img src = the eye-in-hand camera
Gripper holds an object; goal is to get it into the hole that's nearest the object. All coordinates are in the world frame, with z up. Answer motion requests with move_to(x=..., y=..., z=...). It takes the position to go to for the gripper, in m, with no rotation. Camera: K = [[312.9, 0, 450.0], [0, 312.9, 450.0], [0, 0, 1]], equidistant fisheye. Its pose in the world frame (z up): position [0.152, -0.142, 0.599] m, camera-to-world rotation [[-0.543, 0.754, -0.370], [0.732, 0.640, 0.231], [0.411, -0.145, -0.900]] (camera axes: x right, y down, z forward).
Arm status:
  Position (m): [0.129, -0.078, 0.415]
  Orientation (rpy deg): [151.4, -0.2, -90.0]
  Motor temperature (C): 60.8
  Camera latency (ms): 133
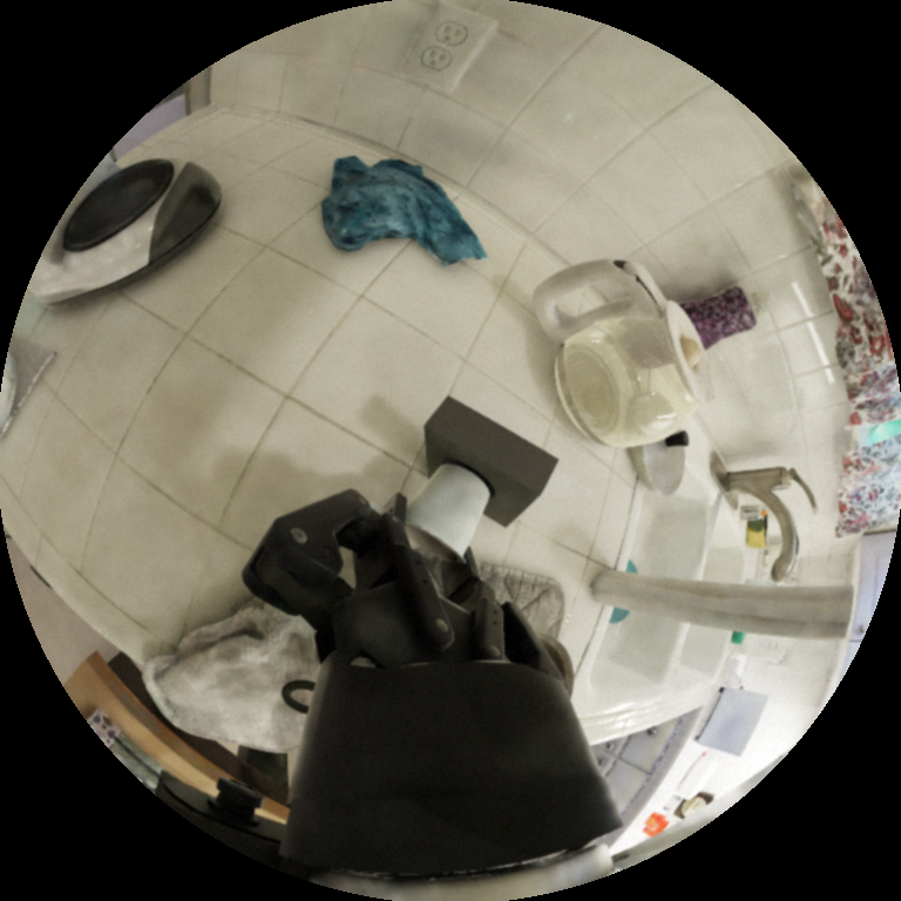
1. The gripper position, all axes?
[0.129, -0.078, 0.415]
